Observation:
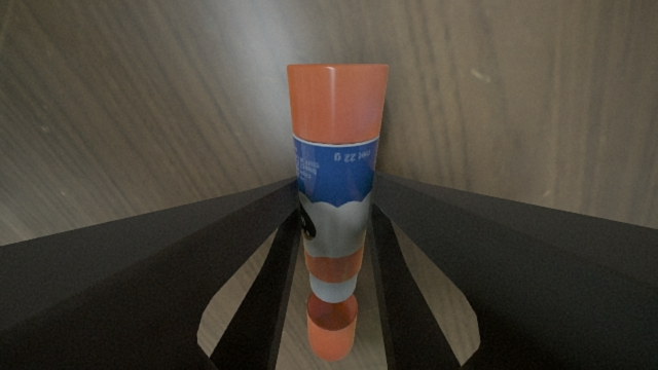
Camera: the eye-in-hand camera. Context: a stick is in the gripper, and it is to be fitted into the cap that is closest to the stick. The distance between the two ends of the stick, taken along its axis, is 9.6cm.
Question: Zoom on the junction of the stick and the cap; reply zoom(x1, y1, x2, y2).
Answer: zoom(220, 40, 530, 350)
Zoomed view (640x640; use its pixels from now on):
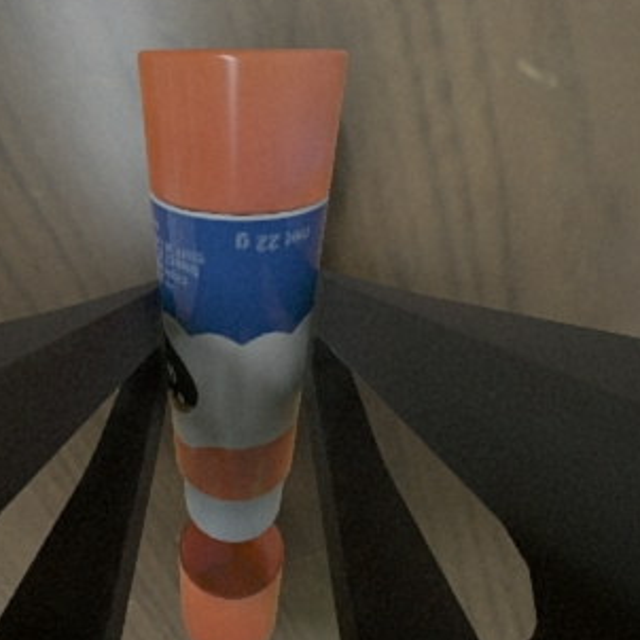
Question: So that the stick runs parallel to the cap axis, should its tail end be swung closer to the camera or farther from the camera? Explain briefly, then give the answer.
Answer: If it were straight, the stick would be seen about 43° from end-on
It's seen about 32° from end-on
Its tail end leans 43 - 32 = 11° closer to the camera, so its leading end points farther from the camera
Answer: farther
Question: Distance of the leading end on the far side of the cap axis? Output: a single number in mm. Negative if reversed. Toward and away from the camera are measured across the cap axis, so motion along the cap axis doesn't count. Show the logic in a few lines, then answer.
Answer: Leading end at (233, 492), cap at (231, 544)
Gap along the axis ≈ 13.9 mm
Pushed straight in, it lands at (231, 532)
Its miss has a component of 11.9 px farther from the camera
Scale that way ≈ 3.47 px/mm
Offset = 11.9 / 3.47 = 3.4 mm
Answer: 3.4
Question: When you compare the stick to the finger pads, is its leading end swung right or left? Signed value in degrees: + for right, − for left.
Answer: 0
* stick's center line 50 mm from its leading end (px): (236, 337)
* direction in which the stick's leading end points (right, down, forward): [0.00, 0.85, 0.53]
